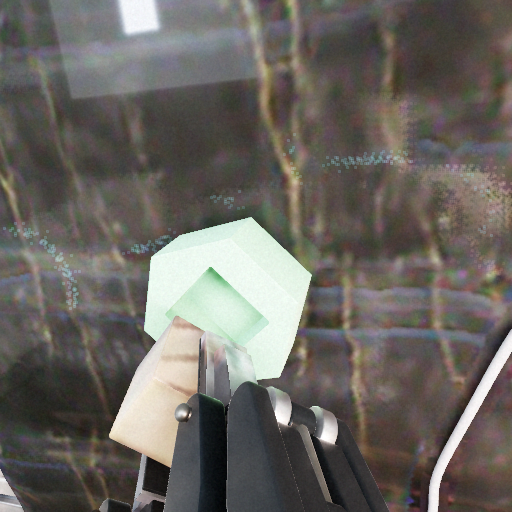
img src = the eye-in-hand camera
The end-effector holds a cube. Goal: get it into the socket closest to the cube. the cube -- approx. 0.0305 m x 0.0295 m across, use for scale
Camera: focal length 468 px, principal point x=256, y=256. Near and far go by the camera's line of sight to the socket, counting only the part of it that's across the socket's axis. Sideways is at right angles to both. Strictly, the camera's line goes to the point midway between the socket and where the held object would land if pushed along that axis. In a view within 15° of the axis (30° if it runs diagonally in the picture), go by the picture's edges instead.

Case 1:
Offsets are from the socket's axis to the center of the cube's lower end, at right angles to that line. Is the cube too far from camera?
Yes
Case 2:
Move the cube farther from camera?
No
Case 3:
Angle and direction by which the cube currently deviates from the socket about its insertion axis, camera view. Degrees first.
6° counterclockwise
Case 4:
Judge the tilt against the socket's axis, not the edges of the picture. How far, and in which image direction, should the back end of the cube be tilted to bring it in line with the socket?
14° to the left
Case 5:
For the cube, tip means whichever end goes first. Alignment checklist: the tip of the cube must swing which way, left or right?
right
